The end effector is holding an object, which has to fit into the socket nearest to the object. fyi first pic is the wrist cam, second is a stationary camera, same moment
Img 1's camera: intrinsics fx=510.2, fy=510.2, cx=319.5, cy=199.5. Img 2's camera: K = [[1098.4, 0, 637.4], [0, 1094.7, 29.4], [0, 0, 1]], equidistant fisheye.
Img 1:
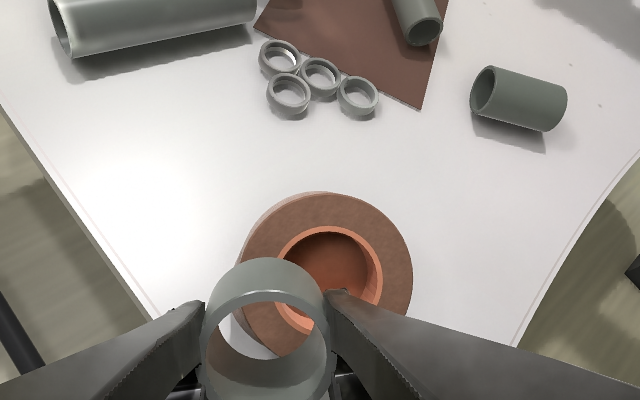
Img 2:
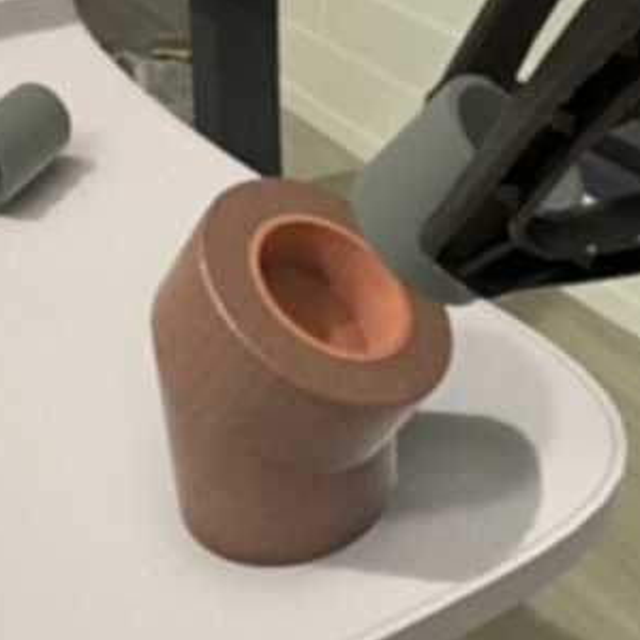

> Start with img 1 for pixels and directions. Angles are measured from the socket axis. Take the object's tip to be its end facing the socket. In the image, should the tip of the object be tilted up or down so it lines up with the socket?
down
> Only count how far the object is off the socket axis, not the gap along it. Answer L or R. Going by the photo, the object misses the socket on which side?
L
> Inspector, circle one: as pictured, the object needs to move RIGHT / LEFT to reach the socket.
Right
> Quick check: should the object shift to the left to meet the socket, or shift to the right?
It should shift to the right.
